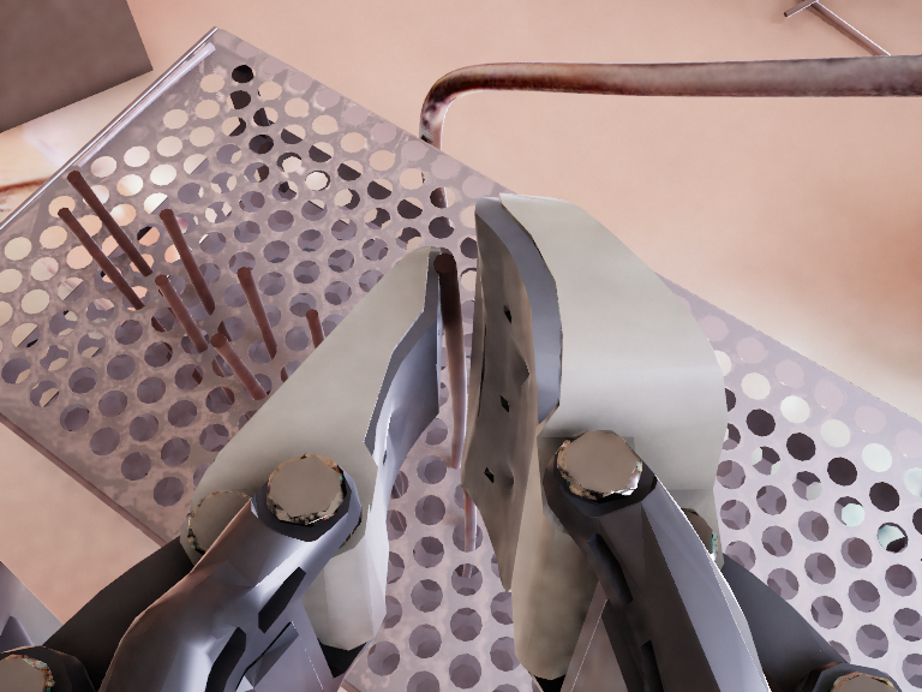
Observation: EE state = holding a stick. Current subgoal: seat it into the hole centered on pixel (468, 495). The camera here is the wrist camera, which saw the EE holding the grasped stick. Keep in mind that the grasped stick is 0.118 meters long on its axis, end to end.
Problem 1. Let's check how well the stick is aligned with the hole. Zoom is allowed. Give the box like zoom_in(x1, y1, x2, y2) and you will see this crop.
zoom_in(370, 390, 510, 530)
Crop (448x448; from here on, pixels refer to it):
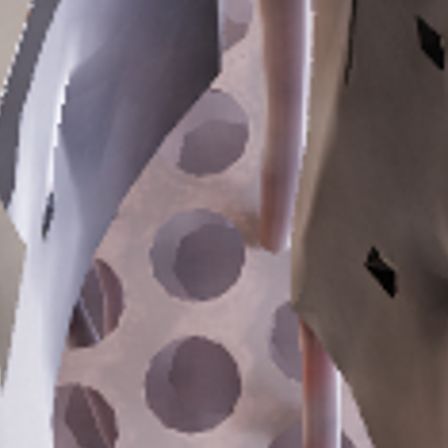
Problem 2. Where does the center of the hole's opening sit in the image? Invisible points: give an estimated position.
(315, 337)
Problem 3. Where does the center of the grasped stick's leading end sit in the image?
(275, 237)
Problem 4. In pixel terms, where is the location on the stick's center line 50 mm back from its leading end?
(266, 61)
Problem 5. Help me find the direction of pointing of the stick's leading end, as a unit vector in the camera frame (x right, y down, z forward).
[0.01, 0.36, 0.93]
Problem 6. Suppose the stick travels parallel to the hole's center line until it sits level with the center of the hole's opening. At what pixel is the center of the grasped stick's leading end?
(275, 239)
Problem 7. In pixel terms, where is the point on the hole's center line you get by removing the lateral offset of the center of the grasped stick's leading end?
(315, 334)
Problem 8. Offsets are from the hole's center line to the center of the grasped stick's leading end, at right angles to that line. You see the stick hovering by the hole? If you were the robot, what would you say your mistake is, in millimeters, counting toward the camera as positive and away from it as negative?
-8.2 mm
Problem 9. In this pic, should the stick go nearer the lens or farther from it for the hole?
Nearer
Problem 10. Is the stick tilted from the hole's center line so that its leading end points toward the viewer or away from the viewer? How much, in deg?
Away, 3°
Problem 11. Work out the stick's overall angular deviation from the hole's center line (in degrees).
3°
